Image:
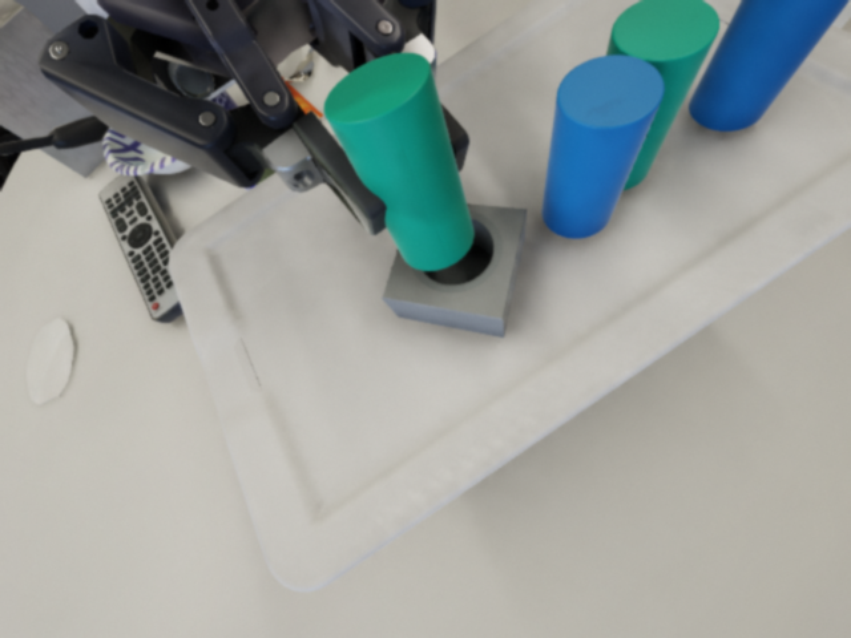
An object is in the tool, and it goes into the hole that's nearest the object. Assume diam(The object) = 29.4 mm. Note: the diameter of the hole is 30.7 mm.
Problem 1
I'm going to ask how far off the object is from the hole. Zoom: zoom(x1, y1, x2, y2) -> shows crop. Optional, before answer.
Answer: zoom(260, 0, 570, 310)
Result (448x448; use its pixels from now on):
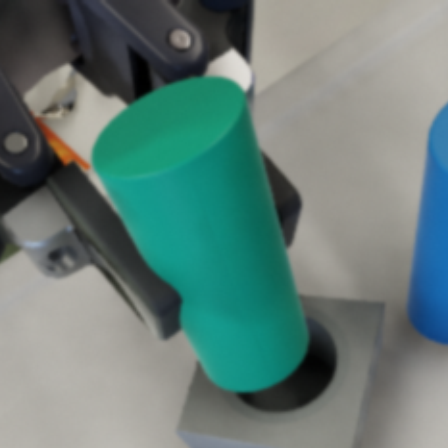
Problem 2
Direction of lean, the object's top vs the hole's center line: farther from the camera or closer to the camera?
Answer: farther
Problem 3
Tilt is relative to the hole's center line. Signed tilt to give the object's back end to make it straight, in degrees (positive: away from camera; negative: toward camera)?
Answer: -12°
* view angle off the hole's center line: 30 deg
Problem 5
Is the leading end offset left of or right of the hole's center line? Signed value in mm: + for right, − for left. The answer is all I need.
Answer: -6
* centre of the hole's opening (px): (280, 361)
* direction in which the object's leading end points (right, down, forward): [0.29, 0.49, 0.82]
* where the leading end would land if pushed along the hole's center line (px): (259, 359)
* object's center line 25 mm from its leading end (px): (225, 275)
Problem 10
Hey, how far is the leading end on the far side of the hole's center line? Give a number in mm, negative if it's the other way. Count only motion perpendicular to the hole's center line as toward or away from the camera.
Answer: 3
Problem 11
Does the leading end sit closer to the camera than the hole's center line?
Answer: no
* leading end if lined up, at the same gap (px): (277, 349)
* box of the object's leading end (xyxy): [203, 308, 308, 393]
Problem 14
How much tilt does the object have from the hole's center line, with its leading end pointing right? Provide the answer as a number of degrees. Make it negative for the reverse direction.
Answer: 2
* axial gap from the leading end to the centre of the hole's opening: 6 mm
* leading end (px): (254, 348)
